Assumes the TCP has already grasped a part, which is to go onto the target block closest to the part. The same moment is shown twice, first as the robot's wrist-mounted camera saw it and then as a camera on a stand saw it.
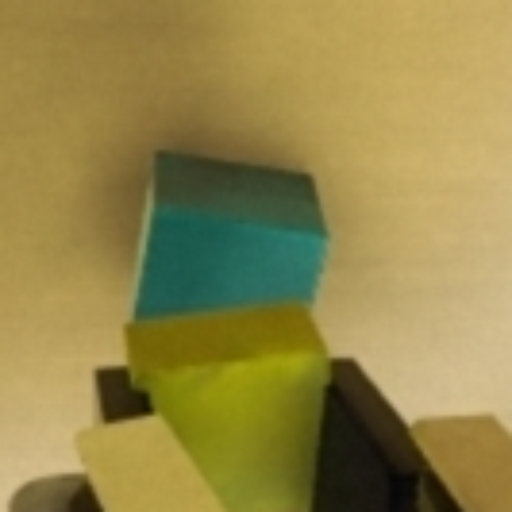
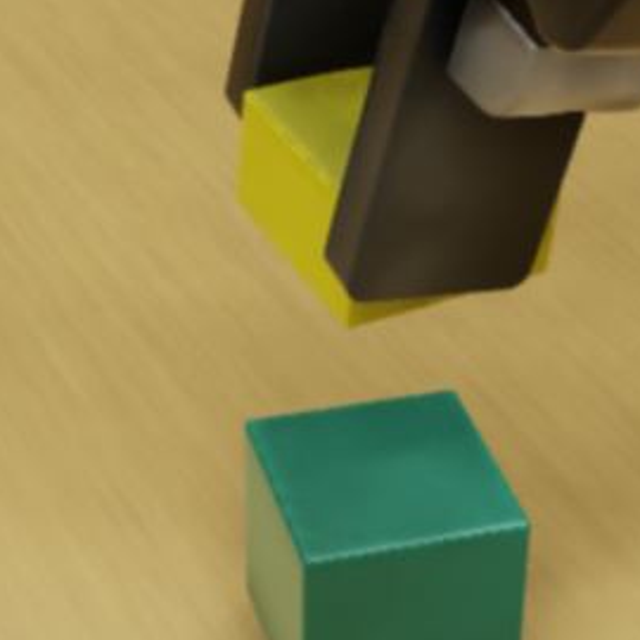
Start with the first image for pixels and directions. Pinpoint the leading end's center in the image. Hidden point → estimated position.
[219, 390]

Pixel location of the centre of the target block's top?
[226, 297]

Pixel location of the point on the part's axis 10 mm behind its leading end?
[231, 427]

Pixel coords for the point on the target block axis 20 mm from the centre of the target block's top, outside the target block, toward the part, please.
[231, 358]

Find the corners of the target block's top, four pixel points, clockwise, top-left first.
[151, 207], [331, 235], [295, 381], [126, 356]

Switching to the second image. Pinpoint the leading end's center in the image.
[390, 237]

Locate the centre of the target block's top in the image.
[383, 469]

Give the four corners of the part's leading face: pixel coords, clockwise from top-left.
[234, 200], [429, 152], [548, 274], [346, 332]

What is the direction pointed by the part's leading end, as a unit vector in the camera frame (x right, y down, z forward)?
[-0.14, 0.77, 0.63]

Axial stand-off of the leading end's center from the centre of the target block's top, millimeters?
30.8 mm

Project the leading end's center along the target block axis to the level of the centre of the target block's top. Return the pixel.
[383, 458]

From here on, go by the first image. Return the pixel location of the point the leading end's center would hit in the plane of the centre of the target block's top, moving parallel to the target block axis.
[214, 292]

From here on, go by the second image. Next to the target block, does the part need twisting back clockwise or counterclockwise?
clockwise

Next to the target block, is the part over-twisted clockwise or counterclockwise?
counterclockwise

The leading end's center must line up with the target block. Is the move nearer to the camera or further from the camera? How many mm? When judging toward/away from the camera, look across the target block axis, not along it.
Nearer, 2.2 mm

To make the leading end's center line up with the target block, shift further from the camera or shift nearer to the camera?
Nearer

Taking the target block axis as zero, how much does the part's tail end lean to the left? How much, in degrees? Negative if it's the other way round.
-4

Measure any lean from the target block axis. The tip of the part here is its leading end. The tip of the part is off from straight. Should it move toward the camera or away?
toward

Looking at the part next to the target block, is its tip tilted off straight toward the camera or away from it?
Its tip is tilted off away from the camera.

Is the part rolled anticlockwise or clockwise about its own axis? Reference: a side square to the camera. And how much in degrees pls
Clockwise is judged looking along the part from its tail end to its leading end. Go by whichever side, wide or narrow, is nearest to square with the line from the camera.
Anticlockwise, 35°

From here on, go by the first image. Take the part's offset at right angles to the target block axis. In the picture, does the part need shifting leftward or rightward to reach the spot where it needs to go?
It needs shifting rightward.

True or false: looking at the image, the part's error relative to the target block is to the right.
False
